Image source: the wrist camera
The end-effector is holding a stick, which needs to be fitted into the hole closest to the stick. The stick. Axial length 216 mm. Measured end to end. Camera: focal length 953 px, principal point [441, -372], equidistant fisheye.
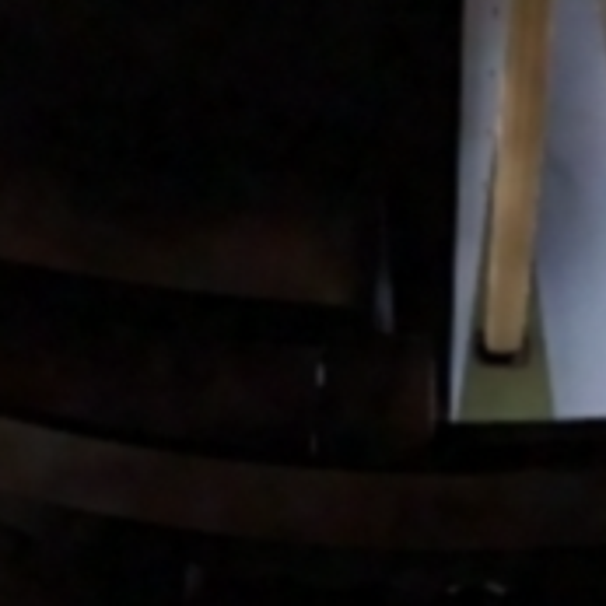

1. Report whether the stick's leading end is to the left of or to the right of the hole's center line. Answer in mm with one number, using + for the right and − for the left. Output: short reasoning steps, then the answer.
Leading end at [503, 340], hole at [501, 347]
Gap along the axis ≈ 1.5 mm
Pushed straight in, it lands at [502, 344]
Its miss has a component of 0.1 px to the right
Scale that way ≈ 5.37 px/mm
Offset = 0.1 / 5.37 = 0.0 mm
Answer: 0.0

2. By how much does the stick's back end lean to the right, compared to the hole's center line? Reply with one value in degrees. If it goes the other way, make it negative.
-4

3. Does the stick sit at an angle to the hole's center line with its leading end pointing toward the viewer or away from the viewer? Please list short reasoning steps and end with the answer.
If it were straight, the stick would be seen about 39° from end-on
It's seen about 30° from end-on
Its back end leans 39 - 30 = 9° toward the viewer, so its leading end points away from the viewer
Answer: Away
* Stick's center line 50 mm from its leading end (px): [517, 181]
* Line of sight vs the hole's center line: 39 deg
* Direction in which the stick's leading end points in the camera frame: [0.00, 0.96, 0.29]
